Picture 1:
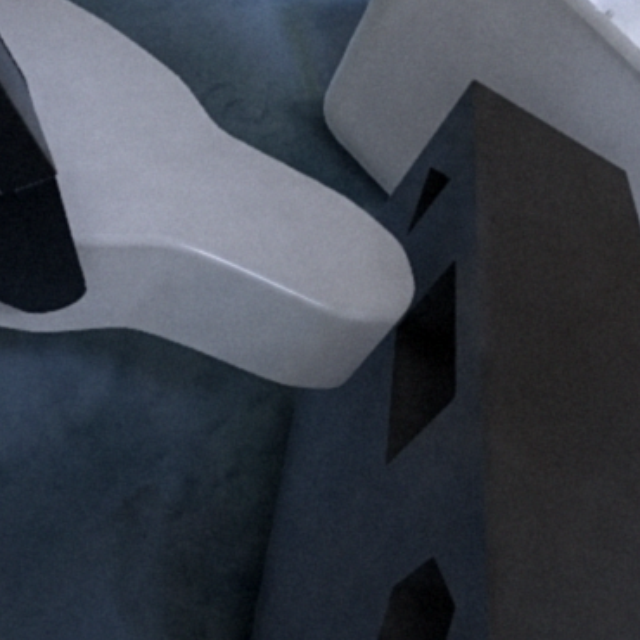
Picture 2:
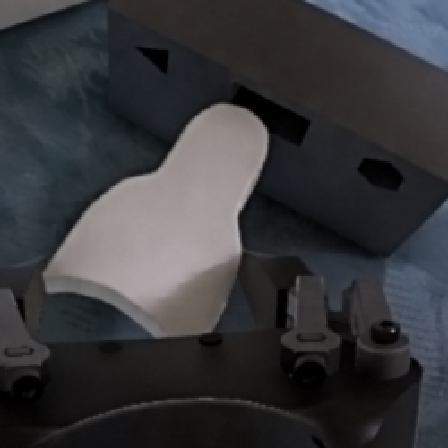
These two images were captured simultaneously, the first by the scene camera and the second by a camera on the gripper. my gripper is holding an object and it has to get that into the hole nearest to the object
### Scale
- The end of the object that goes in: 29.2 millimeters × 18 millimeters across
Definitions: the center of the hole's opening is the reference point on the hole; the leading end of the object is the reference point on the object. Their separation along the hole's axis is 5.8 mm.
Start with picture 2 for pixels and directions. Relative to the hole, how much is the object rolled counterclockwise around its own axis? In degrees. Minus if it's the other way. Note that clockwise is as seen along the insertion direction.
1.2
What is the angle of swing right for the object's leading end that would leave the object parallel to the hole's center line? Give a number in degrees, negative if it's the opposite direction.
-0.7
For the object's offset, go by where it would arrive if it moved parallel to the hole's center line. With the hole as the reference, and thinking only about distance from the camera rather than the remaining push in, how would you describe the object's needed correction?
Closer to the camera
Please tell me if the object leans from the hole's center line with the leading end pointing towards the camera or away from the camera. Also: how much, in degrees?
away, 1.0°
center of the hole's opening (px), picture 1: [421, 358]
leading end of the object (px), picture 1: [388, 321]
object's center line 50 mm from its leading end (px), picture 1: [95, 178]
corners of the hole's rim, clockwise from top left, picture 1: [455, 257], [455, 397], [385, 466], [396, 328]
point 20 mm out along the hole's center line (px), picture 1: [311, 308]
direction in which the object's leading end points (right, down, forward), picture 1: [0.85, 0.41, 0.34]
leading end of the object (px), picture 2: [243, 120]
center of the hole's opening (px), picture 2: [267, 115]
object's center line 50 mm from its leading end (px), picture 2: [172, 231]
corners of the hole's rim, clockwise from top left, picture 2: [233, 81], [311, 121], [299, 147], [226, 109]
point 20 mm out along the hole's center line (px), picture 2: [242, 157]
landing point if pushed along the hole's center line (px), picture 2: [250, 108]
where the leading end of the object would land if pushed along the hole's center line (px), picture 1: [418, 335]
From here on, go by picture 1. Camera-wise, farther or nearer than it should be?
Farther
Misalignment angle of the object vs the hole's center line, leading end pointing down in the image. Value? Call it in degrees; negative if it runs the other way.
1.2
